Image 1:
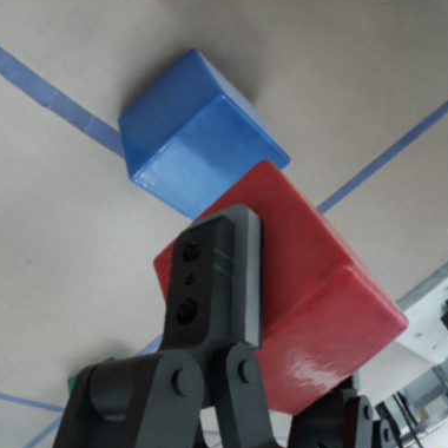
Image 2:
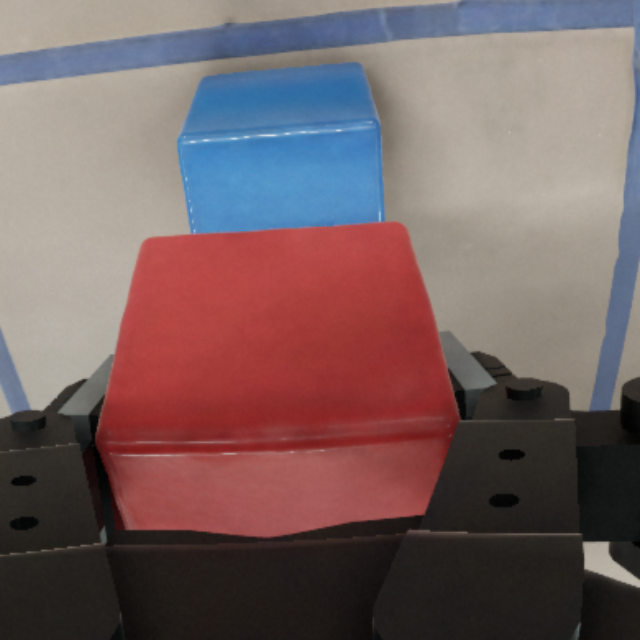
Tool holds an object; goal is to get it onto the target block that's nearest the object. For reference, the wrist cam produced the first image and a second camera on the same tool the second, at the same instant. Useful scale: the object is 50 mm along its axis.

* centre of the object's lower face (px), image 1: (249, 243)
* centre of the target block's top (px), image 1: (215, 171)
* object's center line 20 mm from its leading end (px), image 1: (273, 283)
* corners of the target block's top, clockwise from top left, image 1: (128, 182), (223, 93), (293, 162), (209, 233)
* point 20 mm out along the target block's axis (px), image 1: (230, 202)
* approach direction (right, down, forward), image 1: [-0.37, -0.68, 0.63]
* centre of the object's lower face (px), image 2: (280, 324)
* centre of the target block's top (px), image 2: (285, 224)
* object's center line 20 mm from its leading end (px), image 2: (281, 397)
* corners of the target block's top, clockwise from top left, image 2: (173, 141), (379, 123), (386, 297), (203, 309)
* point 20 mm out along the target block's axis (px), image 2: (284, 267)
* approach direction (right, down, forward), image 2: [0.10, -0.42, 0.90]
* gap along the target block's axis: 41 mm
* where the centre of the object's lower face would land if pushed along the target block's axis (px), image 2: (284, 223)
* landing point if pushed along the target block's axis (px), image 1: (215, 171)
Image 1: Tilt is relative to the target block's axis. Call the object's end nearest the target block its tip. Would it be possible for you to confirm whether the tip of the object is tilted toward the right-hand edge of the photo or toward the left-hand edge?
It is tilted toward the left-hand edge.
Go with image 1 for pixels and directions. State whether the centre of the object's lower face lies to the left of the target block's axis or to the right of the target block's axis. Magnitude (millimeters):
0 mm
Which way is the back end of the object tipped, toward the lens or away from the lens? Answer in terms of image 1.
Toward the lens
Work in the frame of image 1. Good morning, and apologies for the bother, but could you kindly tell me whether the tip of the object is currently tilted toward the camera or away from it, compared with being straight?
Away
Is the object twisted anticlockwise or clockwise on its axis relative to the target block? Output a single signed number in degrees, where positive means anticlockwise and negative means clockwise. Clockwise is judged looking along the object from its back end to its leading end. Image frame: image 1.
-2
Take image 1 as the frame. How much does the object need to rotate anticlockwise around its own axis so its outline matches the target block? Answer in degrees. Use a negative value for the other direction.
2
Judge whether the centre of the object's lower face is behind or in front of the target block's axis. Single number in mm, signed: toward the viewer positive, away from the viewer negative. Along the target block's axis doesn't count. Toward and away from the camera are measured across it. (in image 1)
0
